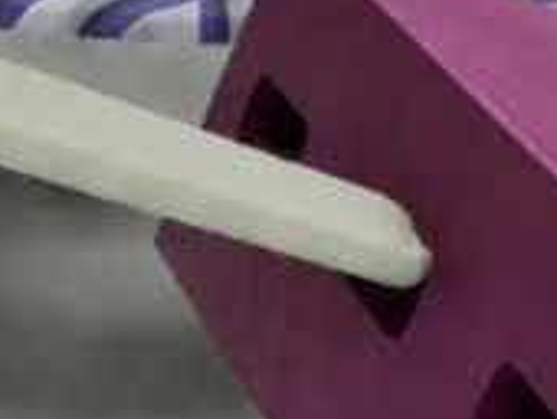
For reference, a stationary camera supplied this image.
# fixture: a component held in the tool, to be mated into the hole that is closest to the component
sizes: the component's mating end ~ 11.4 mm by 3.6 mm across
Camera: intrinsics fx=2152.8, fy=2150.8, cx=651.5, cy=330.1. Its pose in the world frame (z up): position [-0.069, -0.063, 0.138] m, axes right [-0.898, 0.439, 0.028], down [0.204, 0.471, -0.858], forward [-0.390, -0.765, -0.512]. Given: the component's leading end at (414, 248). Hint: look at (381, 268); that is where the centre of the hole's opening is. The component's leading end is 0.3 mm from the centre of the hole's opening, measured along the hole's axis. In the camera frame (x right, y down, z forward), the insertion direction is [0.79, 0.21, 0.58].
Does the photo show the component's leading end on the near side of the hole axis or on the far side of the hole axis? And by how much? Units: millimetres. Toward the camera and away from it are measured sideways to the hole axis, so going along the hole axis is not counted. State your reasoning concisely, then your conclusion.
Leading end at (414, 248), hole at (381, 268)
Gap along the axis ≈ 0.3 mm
Pushed straight in, it lands at (417, 249)
Its miss has a component of 29.8 px to the near side
Scale that way ≈ 5.99 px/mm
Offset = 29.8 / 5.99 = 5.0 mm
=> near side, 5.0 mm
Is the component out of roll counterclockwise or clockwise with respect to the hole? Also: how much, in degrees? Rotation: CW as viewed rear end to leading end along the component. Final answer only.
clockwise, 5°
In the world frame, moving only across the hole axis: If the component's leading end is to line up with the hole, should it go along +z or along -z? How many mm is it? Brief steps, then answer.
Move toward the bottom of the picture ≈ 2.2 mm, along [0.43, 0.34, -0.84]
Move to the far side ≈ 5.0 mm, along [0.15, -0.94, -0.30]
z: 2.2 × -0.84 + 5.0 × -0.3 = -3.3 mm
=> -z, 3.3 mm
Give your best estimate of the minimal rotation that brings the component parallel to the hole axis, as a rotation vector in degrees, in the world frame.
[-1, 2, 2]
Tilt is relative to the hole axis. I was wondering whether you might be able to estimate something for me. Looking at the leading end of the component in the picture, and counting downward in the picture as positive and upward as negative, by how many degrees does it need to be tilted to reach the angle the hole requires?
-3°
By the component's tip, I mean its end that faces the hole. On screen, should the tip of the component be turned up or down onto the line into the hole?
up
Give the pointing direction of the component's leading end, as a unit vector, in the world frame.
[-0.87, 0.05, -0.49]
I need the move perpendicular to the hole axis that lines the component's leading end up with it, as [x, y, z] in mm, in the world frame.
[1.7, -3.9, -3.4]
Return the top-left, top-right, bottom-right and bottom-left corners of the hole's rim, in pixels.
(367, 193), (432, 270), (397, 348), (334, 266)
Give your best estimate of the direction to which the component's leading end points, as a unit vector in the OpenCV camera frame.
[0.79, 0.26, 0.55]
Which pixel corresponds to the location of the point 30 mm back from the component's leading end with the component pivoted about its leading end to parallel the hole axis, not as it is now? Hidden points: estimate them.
(55, 152)
